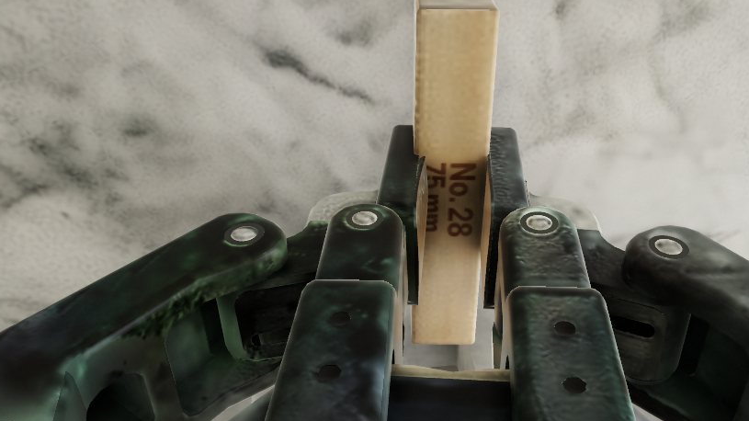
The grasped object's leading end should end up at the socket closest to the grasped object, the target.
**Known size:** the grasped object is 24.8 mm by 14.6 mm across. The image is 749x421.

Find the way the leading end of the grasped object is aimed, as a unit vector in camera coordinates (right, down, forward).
[-0.01, 0.86, 0.50]
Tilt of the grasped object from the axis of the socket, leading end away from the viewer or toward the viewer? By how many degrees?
Toward, 1°
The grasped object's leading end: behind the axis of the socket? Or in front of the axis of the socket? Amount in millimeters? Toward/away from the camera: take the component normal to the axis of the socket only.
Behind, 8.2 mm
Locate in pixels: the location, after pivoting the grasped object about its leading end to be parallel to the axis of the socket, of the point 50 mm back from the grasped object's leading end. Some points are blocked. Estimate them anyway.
(450, 121)
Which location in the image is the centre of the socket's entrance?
(439, 359)
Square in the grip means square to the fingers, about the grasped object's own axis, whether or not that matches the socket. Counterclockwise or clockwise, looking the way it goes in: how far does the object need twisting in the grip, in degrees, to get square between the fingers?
clockwise, 4 degrees
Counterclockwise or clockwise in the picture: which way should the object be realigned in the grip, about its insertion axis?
clockwise
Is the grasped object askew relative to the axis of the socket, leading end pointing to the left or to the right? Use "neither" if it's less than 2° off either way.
neither
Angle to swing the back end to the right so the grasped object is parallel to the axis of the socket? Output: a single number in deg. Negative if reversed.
1
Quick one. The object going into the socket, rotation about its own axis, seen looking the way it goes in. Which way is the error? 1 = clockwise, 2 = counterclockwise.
1
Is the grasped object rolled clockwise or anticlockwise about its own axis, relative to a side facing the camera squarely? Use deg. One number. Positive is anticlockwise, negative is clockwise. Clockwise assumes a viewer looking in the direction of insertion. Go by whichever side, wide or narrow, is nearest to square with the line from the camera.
4
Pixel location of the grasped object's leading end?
(440, 313)
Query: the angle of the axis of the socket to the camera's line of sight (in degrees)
48°
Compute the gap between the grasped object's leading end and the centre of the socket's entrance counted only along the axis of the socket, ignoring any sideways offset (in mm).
7.5 mm
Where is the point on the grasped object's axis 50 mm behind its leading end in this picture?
(448, 119)
